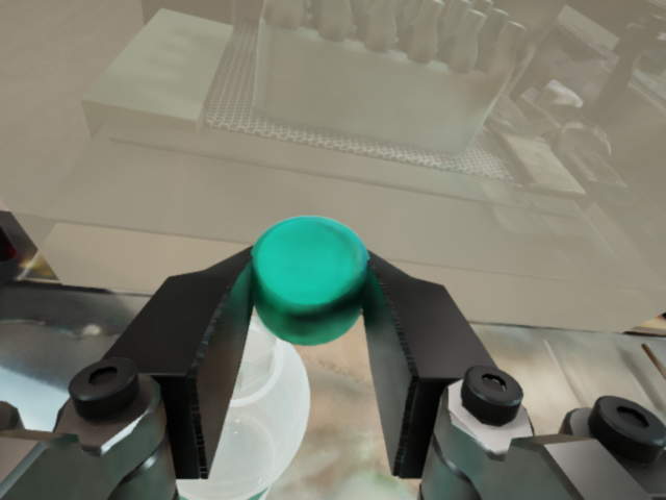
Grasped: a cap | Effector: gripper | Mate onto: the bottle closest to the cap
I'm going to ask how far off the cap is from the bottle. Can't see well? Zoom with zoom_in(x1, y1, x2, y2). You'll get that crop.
zoom_in(110, 100, 490, 480)
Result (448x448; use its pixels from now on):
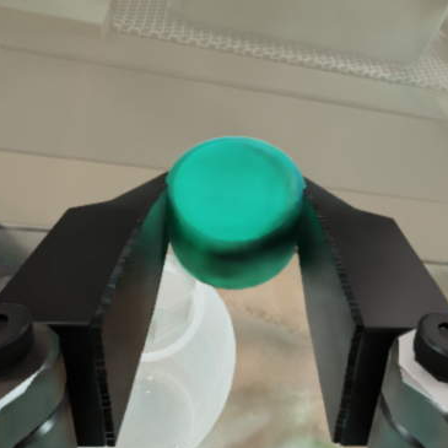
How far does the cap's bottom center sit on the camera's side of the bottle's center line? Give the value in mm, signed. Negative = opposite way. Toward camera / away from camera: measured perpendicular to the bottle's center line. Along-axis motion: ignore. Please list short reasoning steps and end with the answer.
Bottom at (234, 228), bottle at (150, 273)
Gap along the axis ≈ 16.1 mm
Pushed straight on, it lands at (222, 263)
Its miss has a component of 23.7 px away from the camera
Scale that way ≈ 3.45 px/mm
Offset = 23.7 / 3.45 = 6.9 mm
Answer: -6.9
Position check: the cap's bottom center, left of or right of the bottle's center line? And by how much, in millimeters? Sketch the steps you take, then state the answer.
Bottom at (234, 228), bottle at (150, 273)
Gap along the axis ≈ 16.1 mm
Pushed straight on, it lands at (222, 263)
Its miss has a component of 68.7 px right
Scale that way ≈ 3.89 px/mm
Offset = 68.7 / 3.89 = 17.7 mm
Answer: Right, 17.7 mm
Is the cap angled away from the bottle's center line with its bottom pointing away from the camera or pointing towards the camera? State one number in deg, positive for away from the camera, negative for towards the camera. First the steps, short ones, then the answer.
If it were straight, the cap would be seen about 36° from end-on
It's seen about 30° from end-on
Its tail end leans 36 - 30 = 6° towards the camera, so its bottom points away from the camera
Answer: +6
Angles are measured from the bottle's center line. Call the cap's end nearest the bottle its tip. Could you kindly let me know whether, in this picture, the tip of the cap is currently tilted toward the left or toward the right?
The tip is tilted toward the right.
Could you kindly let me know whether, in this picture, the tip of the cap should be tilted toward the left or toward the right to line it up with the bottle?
The tip should be tilted toward the left.
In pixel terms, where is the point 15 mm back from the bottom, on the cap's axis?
(235, 193)
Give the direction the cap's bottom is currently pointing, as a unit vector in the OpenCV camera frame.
[-0.07, 0.60, 0.79]
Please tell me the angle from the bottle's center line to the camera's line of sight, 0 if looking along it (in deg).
29 degrees
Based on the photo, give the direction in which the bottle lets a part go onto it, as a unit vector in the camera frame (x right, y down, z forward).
[-0.24, 0.66, 0.72]
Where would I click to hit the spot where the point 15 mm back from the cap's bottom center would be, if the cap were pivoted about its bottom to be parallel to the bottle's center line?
(248, 189)
